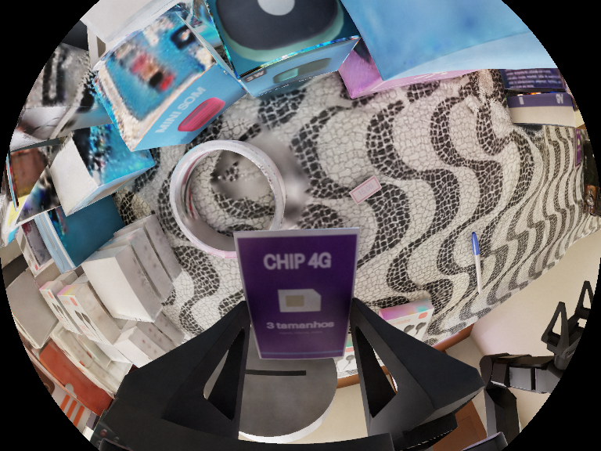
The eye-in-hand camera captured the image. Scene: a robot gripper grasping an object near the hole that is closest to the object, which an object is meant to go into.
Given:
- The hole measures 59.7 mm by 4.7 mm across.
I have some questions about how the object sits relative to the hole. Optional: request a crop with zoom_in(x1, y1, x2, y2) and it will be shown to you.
zoom_in(170, 190, 430, 450)
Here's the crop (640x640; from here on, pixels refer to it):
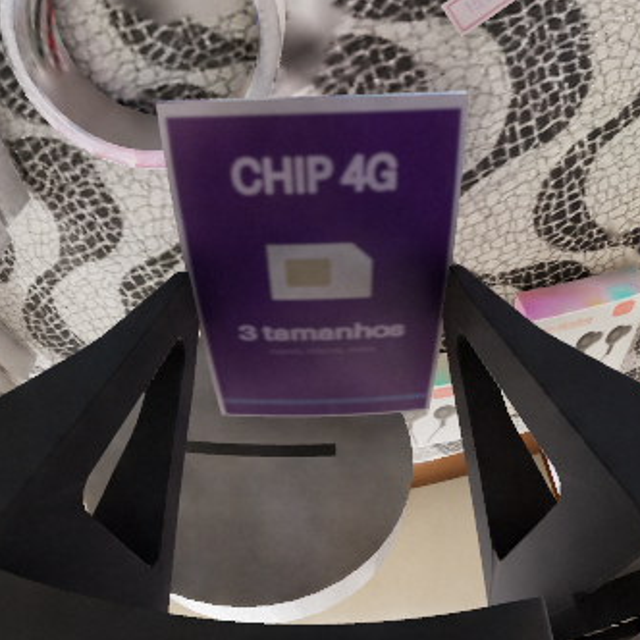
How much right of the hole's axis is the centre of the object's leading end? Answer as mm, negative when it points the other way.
26.3
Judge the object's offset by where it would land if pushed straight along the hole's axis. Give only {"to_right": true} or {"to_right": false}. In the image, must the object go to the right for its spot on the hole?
{"to_right": false}
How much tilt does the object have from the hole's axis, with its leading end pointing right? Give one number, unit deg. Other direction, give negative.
-1.1
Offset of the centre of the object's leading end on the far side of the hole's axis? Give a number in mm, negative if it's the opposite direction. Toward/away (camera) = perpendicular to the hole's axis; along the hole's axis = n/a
-7.1
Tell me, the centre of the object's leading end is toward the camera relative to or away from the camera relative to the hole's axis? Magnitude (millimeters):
toward, 7.1 mm
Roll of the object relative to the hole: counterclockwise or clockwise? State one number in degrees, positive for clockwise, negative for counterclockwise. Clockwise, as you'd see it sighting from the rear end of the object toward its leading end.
0.4
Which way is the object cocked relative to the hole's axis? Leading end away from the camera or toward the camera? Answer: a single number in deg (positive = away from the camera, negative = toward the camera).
-4.1
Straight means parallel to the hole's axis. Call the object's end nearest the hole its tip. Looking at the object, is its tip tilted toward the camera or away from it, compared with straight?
toward
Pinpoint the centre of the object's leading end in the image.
[325, 413]
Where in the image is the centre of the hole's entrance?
[240, 449]
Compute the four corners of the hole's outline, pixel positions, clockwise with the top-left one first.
[152, 437], [335, 443], [336, 455], [149, 448]
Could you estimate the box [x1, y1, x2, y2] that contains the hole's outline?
[149, 437, 336, 455]
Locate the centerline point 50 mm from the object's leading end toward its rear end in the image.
[319, 280]
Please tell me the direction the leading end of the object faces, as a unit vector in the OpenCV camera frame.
[0.03, 0.95, 0.31]
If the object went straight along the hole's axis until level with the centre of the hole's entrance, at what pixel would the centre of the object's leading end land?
[327, 454]
